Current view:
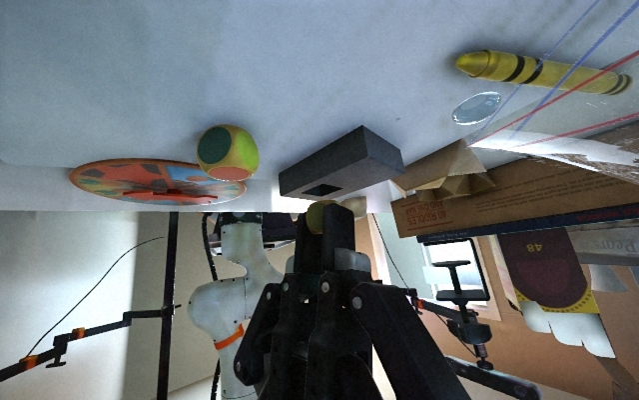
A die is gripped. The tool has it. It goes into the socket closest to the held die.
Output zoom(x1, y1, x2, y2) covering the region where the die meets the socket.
zoom(280, 140, 380, 240)
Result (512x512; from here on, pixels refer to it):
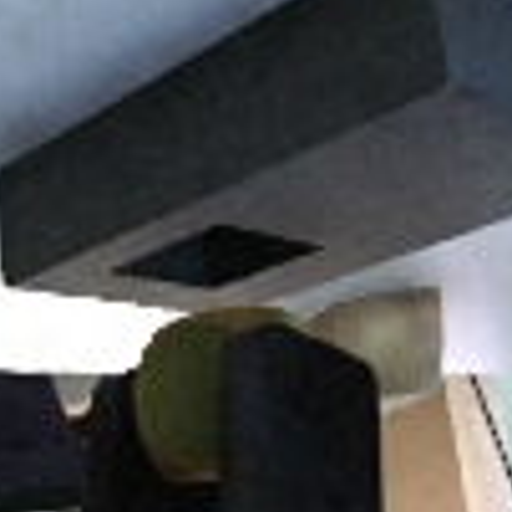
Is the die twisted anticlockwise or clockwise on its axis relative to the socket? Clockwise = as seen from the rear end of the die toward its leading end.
Clockwise
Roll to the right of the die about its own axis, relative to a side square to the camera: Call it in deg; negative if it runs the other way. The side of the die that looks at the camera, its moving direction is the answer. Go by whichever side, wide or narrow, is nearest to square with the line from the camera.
-26
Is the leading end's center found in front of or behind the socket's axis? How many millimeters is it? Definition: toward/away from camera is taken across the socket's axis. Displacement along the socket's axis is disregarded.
Unclear from this view: somewhere between 5 mm in front and 5 mm behind. I'd look again from closer, or from another side.
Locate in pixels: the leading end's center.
(225, 325)
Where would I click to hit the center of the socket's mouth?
(215, 260)
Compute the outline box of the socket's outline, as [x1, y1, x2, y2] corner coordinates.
[104, 223, 326, 290]
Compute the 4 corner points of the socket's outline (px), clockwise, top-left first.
(104, 272), (219, 223), (326, 247), (213, 290)
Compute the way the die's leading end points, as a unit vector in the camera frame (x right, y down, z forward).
[-0.12, -0.96, 0.26]
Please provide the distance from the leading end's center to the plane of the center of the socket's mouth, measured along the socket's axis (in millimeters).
9 mm
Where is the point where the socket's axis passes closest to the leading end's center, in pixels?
(224, 325)
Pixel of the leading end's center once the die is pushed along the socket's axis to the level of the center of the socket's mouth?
(216, 259)
